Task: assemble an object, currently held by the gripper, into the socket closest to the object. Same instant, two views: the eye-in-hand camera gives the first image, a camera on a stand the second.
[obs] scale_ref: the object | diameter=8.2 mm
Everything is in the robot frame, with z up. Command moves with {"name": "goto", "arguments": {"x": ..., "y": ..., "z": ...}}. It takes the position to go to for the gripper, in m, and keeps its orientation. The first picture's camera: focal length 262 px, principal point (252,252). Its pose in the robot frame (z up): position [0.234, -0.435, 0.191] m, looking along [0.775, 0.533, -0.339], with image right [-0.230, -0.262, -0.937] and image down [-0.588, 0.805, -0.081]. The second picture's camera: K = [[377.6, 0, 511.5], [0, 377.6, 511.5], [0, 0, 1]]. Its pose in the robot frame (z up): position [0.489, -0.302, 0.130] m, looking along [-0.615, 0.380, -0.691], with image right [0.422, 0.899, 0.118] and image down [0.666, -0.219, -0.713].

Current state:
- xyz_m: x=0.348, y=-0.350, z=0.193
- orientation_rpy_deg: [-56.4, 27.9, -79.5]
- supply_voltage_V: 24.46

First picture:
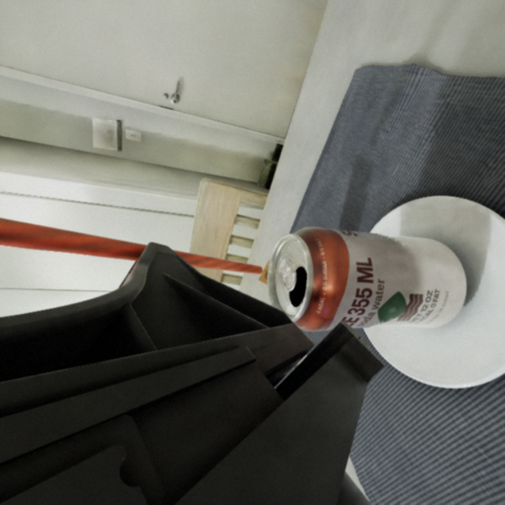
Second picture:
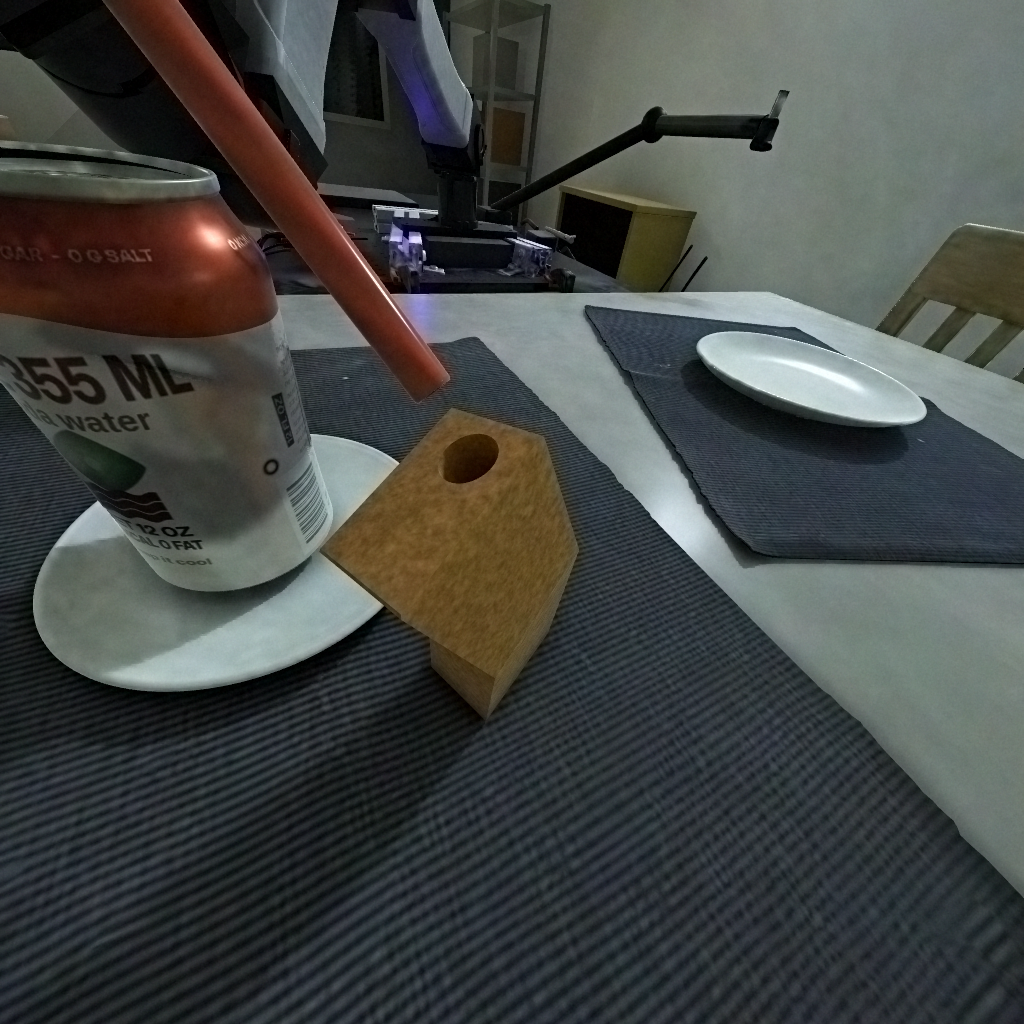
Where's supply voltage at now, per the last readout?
24.46 V
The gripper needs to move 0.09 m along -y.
{"name": "goto", "arguments": {"x": 0.348, "y": -0.440, "z": 0.193}}
